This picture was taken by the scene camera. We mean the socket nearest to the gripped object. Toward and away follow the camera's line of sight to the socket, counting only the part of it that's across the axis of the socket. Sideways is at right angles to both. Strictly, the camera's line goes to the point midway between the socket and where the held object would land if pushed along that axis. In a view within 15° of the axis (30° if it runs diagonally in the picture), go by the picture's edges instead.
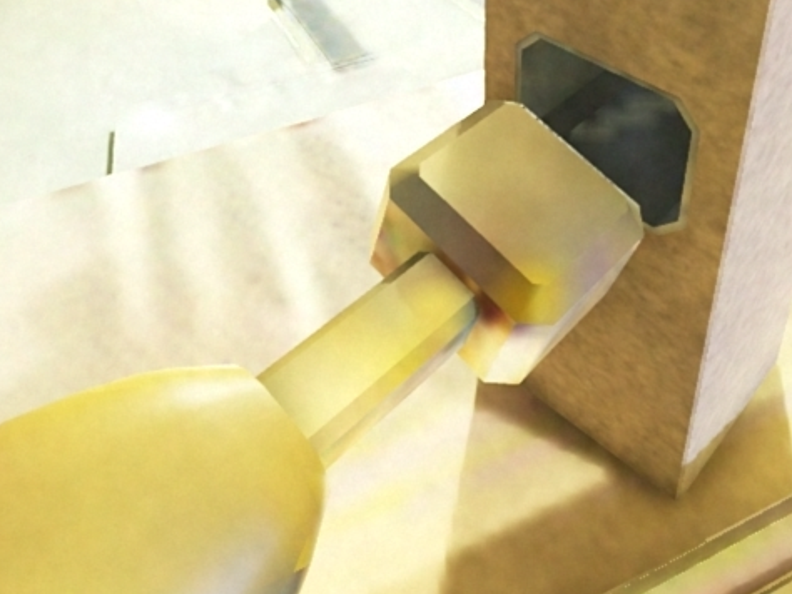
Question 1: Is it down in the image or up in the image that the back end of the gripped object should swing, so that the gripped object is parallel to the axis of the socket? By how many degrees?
up, 1°
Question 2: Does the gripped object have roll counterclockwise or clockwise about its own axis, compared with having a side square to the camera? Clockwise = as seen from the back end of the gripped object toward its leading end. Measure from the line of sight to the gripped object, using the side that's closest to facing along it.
counterclockwise
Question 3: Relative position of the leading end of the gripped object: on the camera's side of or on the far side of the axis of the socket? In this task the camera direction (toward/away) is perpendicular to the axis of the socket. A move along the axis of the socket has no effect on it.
far side
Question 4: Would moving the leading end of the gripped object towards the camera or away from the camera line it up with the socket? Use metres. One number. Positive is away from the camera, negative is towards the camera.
-0.0043
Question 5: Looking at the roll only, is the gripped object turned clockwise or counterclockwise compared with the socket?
clockwise
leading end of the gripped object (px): (561, 184)
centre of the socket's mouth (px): (597, 133)
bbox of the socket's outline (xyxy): [518, 29, 695, 240]
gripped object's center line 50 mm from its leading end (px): (249, 461)
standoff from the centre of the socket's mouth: 0.0069 m
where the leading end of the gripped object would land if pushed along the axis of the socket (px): (592, 158)
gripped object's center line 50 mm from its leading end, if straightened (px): (245, 454)
